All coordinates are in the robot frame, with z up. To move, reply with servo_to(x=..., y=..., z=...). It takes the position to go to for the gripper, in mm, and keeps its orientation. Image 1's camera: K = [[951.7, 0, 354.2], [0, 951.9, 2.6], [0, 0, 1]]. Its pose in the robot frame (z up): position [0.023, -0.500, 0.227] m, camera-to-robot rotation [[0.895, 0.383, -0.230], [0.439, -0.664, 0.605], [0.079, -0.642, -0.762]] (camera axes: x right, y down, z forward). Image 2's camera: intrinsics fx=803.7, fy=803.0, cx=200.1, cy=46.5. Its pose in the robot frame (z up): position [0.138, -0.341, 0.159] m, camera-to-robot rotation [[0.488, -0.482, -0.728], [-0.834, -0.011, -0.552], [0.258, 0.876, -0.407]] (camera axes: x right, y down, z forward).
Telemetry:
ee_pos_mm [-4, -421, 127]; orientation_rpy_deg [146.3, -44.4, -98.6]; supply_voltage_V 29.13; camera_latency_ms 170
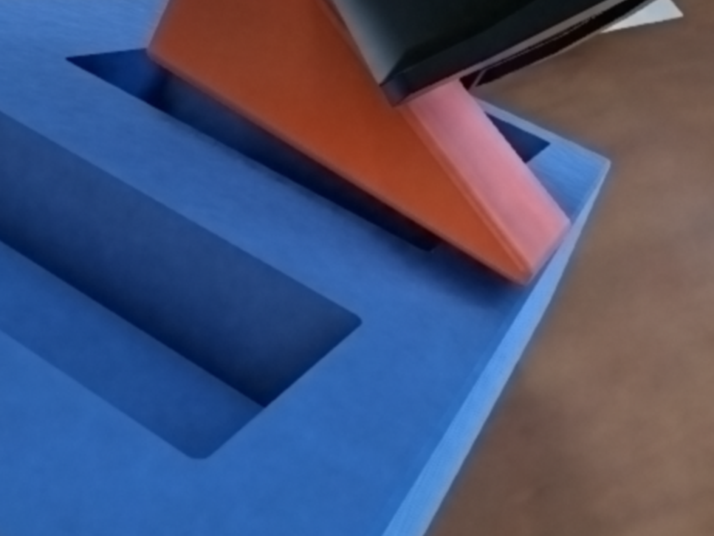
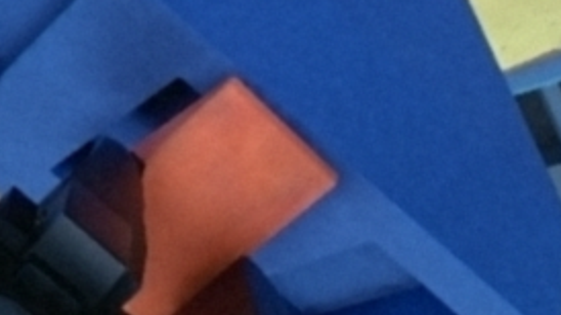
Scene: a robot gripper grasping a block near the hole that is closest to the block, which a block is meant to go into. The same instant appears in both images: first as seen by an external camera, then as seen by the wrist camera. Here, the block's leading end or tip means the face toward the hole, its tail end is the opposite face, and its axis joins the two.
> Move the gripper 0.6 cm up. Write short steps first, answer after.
Now at [-4, -421, 127]
Move by [0, 0, 6]
x: -4 + 0 = -4
y: -421 + 0 = -421
z: 127 + 6 = 133
Answer: servo_to(x=-4, y=-421, z=133)
